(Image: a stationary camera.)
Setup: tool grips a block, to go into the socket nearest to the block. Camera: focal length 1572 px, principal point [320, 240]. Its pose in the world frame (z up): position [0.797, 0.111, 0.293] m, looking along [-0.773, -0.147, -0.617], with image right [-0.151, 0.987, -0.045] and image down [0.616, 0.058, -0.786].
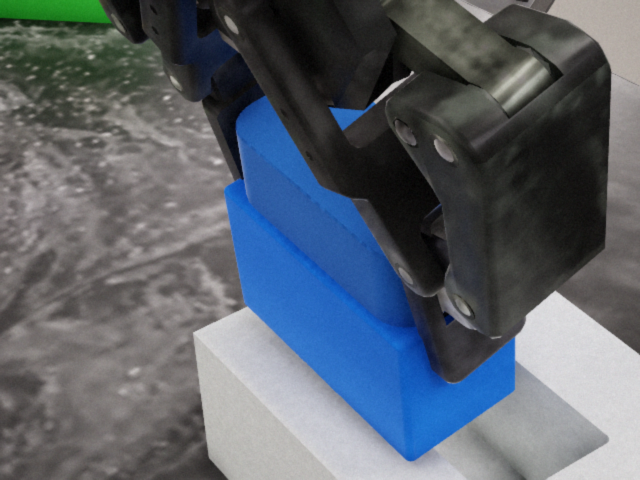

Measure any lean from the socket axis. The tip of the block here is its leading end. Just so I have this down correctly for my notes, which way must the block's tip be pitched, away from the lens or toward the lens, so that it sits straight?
Toward
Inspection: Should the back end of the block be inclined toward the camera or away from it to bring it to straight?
The back end should be inclined 8° away from the camera.
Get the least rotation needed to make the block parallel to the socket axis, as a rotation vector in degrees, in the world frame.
[-1, -8, 0]
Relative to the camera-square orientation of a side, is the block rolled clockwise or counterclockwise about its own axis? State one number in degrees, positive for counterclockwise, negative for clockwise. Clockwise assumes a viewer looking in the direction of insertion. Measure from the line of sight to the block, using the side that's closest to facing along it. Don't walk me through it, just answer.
+35
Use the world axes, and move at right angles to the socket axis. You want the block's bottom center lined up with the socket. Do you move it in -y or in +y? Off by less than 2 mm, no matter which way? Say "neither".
+y
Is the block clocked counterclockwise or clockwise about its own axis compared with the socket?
Counterclockwise
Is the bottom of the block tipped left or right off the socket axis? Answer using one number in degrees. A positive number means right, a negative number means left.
+2
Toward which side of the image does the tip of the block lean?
Right
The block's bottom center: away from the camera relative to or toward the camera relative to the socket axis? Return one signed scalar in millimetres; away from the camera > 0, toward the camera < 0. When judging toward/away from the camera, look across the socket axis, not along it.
+10.6
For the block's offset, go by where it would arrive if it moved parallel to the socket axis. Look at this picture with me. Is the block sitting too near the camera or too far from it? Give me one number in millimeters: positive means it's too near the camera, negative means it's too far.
-10.6 mm
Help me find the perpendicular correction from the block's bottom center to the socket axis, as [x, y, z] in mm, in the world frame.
[8.4, 20.7, 0.0]
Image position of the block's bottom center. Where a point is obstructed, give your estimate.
[375, 343]
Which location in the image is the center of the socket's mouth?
[461, 390]
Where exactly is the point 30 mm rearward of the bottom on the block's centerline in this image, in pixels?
[366, 255]
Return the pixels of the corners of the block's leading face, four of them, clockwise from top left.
[241, 301], [344, 237], [518, 389], [410, 464]
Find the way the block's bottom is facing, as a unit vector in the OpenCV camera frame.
[0.09, 0.69, 0.72]
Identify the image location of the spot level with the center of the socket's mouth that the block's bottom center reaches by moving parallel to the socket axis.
[375, 359]
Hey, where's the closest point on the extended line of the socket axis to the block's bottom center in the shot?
[461, 374]
